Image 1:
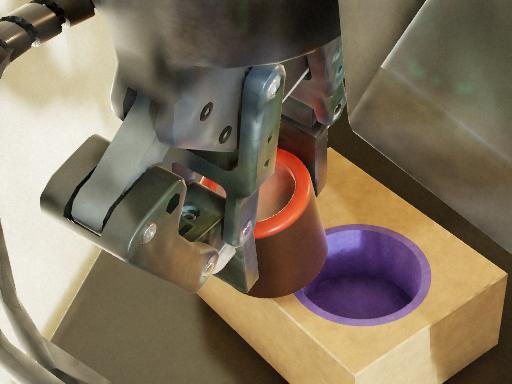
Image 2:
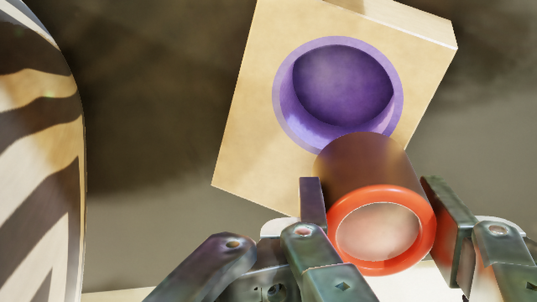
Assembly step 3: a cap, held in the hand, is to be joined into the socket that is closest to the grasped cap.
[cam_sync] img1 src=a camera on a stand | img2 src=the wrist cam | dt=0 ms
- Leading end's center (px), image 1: (273, 252)
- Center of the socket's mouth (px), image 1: (359, 272)
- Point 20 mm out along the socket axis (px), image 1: (359, 230)
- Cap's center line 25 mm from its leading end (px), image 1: (259, 209)
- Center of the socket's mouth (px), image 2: (335, 101)
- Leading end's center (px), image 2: (360, 174)
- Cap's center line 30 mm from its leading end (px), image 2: (372, 224)
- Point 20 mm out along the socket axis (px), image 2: (327, 124)
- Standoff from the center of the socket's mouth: 5.0 mm
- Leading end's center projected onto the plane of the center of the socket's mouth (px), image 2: (361, 167)
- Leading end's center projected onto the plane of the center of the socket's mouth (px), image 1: (273, 262)
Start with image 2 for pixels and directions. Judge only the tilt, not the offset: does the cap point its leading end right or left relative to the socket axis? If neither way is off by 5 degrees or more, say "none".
Left
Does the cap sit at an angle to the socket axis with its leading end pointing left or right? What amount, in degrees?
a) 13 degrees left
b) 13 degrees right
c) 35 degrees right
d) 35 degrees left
a
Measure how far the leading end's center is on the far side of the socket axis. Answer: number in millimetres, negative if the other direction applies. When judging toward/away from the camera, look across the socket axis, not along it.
25.7
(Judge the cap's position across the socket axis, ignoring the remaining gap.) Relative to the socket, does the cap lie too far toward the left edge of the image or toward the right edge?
It lies too far toward the right edge.
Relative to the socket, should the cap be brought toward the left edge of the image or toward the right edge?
It should be brought toward the left edge.
